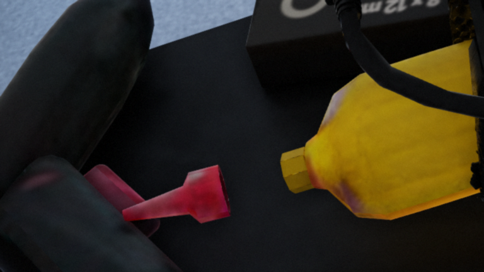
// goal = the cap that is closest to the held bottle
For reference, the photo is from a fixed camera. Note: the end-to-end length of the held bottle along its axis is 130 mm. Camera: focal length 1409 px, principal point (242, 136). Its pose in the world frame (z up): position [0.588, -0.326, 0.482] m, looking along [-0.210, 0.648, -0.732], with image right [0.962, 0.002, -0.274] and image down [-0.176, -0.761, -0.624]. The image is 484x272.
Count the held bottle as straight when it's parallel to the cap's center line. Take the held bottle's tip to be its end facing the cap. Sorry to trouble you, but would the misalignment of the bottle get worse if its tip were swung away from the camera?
Yes
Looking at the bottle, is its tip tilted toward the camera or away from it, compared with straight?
away
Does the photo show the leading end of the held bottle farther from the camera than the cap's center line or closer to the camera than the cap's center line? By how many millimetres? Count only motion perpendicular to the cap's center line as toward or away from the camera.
Hard to tell from this view: somewhere between 17.0 mm closer and 1.0 mm farther. I'd look again from closer, or from another side.
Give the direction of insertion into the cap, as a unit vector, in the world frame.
[-0.99, -0.13, 0.08]
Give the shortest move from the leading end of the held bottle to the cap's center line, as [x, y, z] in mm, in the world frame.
[-0.2, 0.5, -1.9]
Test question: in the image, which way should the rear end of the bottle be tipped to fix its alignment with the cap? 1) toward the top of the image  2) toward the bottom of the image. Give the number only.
2
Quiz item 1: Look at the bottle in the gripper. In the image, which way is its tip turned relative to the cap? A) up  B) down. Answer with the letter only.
B
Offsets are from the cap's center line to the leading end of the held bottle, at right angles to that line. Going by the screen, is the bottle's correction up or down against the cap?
The correction is down on the screen.
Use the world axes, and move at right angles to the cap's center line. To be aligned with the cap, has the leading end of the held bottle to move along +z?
no
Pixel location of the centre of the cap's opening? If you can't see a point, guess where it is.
(223, 190)
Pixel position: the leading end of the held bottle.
(288, 173)
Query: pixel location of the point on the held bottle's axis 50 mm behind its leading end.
(418, 133)
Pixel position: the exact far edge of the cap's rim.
(225, 190)
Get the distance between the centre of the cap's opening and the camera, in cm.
51.6 cm
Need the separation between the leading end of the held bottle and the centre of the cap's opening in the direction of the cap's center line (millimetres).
24.6 mm
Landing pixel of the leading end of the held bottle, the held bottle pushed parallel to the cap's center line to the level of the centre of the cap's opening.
(223, 188)
